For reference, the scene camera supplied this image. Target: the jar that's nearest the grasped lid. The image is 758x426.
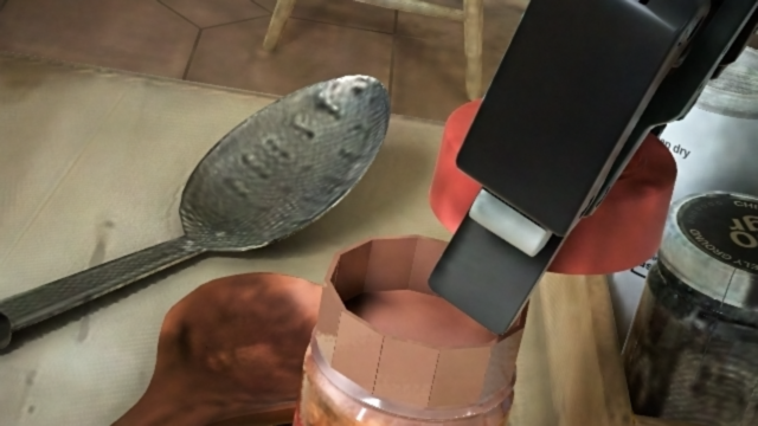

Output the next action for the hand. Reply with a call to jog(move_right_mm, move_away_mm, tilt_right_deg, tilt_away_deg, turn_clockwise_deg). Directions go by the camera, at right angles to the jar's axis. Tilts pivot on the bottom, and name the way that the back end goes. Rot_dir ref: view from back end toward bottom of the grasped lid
jog(-23.1, -13.7, 1, -1, 0)
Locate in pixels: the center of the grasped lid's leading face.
[544, 214]
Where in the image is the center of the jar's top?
[428, 289]
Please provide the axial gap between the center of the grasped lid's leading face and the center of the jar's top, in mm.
19 mm
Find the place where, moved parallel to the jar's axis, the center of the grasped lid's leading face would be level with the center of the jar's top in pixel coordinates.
[528, 282]
